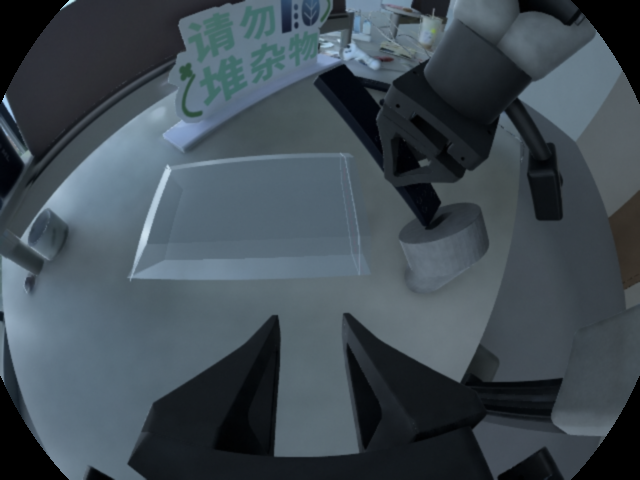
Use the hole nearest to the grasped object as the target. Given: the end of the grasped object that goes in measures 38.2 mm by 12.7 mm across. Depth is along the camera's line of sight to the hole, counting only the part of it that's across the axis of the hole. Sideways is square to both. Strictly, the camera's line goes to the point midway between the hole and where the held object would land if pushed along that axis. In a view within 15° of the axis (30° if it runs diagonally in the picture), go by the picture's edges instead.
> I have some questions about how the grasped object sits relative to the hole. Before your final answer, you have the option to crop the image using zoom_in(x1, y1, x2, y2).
zoom_in(290, 70, 500, 280)
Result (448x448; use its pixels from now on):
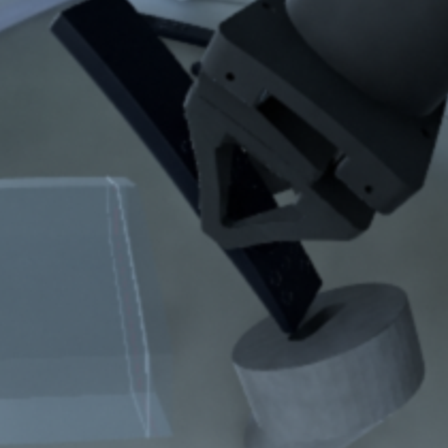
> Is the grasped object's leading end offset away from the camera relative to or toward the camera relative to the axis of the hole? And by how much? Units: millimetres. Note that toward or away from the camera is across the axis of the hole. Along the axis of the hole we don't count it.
Can't tell exactly from this view: somewhere between 5.0 mm toward and 9.0 mm away. I'd look again from closer, or from another side.
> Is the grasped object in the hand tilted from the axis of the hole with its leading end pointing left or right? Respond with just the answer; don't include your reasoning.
Right
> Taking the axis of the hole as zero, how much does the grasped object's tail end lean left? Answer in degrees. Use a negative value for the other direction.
9
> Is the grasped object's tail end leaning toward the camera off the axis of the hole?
Yes
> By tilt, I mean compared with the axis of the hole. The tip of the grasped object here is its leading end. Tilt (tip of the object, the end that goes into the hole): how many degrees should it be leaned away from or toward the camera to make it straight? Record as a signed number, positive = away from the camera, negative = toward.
-12°
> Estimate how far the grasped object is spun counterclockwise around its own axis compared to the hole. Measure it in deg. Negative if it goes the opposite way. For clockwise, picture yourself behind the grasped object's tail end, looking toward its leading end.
6
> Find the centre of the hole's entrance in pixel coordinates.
(317, 321)
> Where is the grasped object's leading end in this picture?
(303, 308)
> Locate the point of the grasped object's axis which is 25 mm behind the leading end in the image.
(278, 268)
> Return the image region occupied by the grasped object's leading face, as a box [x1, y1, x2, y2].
[283, 283, 323, 335]
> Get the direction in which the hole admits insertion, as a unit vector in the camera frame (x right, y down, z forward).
[0.45, 0.87, 0.20]
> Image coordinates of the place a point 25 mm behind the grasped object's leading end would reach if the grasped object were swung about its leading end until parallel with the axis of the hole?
(284, 261)
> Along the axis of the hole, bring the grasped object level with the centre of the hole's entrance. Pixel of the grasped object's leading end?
(307, 320)
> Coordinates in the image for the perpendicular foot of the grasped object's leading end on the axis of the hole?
(313, 309)
